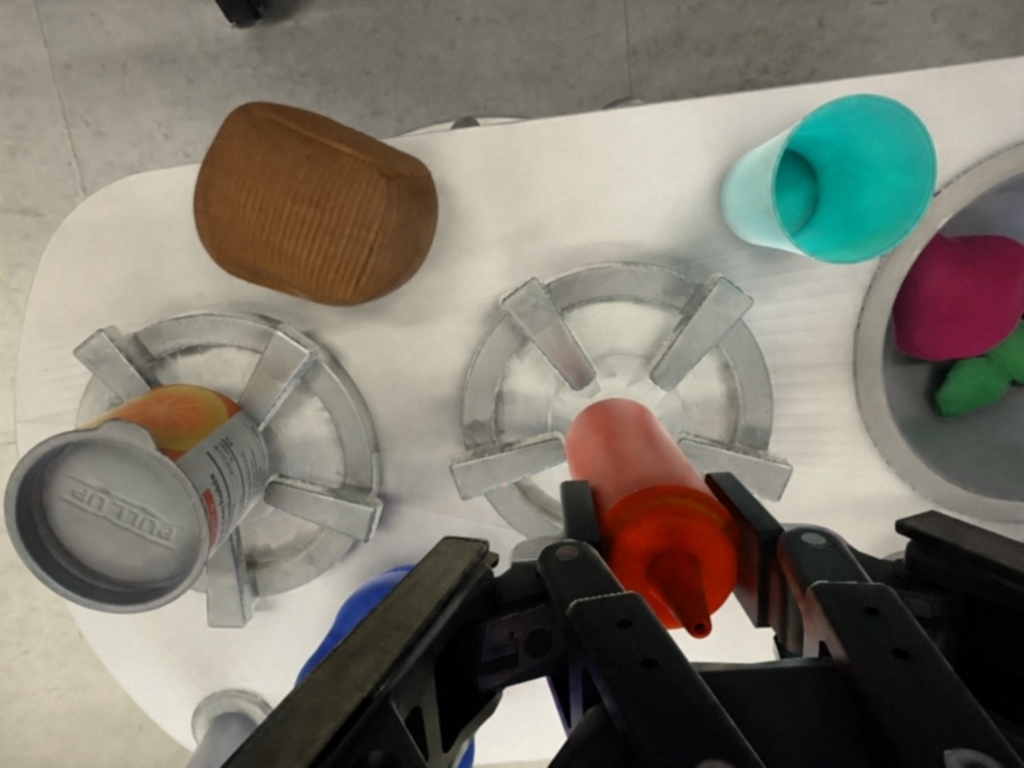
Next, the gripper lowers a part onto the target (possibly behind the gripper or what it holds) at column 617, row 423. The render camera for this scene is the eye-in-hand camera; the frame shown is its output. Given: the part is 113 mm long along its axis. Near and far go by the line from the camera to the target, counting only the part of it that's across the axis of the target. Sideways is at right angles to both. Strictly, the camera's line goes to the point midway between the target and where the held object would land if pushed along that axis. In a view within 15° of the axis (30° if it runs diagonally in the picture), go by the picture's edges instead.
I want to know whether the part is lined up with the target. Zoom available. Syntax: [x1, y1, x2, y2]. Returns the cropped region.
[430, 310, 770, 650]
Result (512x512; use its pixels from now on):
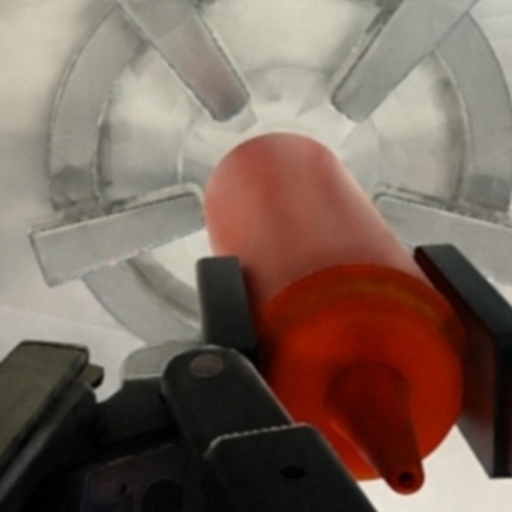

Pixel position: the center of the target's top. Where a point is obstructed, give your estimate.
(282, 171)

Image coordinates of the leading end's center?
(277, 203)

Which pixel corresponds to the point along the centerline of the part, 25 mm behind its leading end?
(293, 238)

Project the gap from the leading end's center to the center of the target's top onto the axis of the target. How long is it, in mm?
36 mm

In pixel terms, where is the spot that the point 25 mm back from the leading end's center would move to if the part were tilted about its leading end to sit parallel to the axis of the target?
(293, 241)

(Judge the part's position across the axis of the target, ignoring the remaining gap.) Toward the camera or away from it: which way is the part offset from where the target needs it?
Toward

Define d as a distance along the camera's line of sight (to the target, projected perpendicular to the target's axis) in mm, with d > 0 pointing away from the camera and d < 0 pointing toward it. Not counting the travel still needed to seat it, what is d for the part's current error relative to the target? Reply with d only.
-5

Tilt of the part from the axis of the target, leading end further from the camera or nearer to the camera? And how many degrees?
1° further

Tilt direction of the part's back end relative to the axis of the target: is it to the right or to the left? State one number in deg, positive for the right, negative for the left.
0

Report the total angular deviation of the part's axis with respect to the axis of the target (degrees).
1
